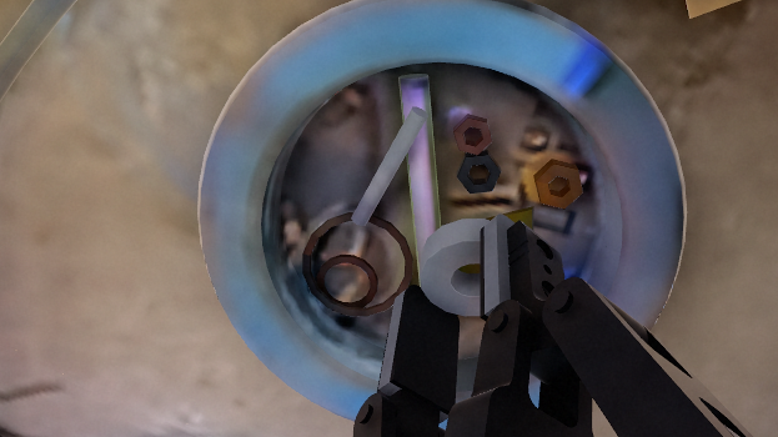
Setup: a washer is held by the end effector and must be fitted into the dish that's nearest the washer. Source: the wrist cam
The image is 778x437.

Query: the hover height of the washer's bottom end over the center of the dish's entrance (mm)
9.6 mm
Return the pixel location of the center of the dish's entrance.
(443, 245)
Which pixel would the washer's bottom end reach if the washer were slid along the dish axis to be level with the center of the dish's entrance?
(473, 245)
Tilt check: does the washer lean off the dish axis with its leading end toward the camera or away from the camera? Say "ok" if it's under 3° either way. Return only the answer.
toward
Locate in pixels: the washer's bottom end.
(473, 258)
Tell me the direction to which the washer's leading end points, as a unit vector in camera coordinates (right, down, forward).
[-0.01, -0.60, 0.80]
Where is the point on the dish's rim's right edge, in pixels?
(626, 253)
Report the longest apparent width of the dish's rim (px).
368 px
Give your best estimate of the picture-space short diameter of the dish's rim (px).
333 px
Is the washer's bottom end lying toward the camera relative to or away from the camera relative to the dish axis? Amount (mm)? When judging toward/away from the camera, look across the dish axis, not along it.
toward, 0.5 mm
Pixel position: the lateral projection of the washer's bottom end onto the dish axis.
(442, 258)
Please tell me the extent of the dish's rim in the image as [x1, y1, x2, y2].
[260, 61, 627, 395]
